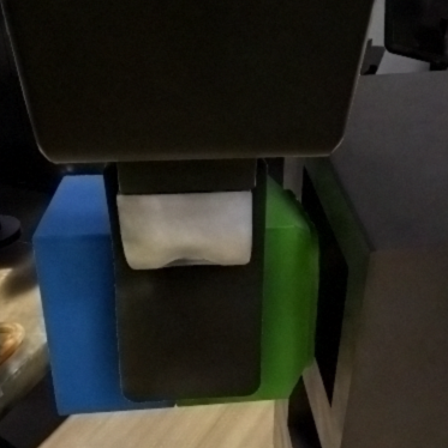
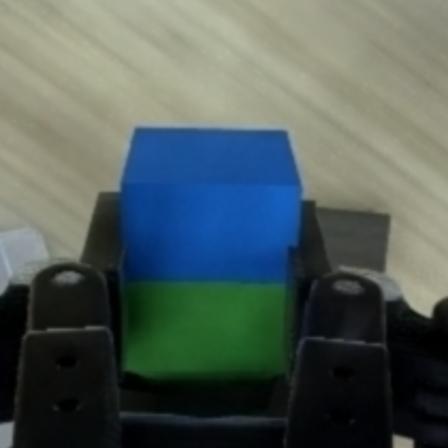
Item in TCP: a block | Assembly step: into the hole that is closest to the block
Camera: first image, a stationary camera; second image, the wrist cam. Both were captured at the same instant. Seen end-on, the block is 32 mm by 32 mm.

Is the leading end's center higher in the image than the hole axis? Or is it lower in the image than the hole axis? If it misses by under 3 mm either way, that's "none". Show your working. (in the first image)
Leading end at (300, 274), hole at (316, 283)
Gap along the axis ≈ 3.0 mm
Pushed straight in, it lands at (316, 273)
Its miss has a component of 9.9 px up in the image
Scale that way ≈ 5.37 px/mm
Offset = 9.9 / 5.37 = 1.8 mm
Final answer: none
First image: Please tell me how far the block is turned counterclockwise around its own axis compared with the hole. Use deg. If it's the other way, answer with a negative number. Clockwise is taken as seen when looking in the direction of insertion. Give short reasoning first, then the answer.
Across its leading end, its midline runs from (297, 336) to (304, 206)
Matched to the hole, that would run from (294, 327) to (308, 214)
So it's rolled about 14° counterclockwise
Final answer: 14
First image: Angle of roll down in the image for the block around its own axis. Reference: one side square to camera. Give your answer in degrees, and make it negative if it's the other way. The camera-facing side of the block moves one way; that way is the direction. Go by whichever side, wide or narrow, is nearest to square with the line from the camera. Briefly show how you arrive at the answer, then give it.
Across its leading end, its midline runs from (297, 336) to (304, 206)
Square to the camera, that would run from (304, 347) to (297, 202)
So it's rolled about 26° down in the image
Final answer: 26
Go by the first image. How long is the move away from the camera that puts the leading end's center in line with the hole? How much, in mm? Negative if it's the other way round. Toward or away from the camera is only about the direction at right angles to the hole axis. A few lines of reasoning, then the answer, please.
The first image: leading end at (300, 274), hole at (316, 283)
The second image: leading end at (206, 348), hole at (204, 356)
Let g be the gap along the axis, d the offset away from the first image's camera, and s the offset downward in the first image
s ≈ -1.8 mm
In the first image it looks 2.8 mm out along the axis: 0.98 g + 0.21 d = 2.8
In the second image it looks 0.4 mm across the axis (right is positive): 0.89 d - 0.46 s = 0.4
Solving: g = 3.0 mm, d = -0.5 mm
Final answer: 0.5
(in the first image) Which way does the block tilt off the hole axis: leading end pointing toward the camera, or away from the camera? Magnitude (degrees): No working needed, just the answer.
Away, 1 deg
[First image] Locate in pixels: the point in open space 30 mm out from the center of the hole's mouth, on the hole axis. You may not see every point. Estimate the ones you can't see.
(155, 297)
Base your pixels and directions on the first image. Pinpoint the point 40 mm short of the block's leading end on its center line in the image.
(80, 285)
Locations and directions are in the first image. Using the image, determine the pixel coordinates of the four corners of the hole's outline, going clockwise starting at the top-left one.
(303, 163), (349, 269), (331, 409), (295, 292)
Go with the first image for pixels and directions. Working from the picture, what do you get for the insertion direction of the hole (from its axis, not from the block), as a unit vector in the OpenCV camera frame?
[0.99, -0.08, 0.08]
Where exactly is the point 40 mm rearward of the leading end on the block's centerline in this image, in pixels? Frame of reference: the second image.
(211, 170)
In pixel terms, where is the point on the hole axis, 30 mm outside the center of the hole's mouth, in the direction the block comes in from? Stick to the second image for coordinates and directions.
(207, 225)
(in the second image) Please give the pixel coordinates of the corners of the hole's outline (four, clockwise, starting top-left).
(153, 312), (291, 330), (266, 411), (105, 386)
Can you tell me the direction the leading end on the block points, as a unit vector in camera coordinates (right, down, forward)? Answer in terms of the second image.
[-0.03, 0.94, 0.35]
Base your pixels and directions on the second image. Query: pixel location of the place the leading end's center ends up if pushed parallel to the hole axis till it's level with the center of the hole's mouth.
(206, 361)
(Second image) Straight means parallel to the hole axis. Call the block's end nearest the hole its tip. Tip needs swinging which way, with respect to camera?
Toward the camera.
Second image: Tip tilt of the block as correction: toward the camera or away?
As correction, the tip should be tilted 2° toward the camera.
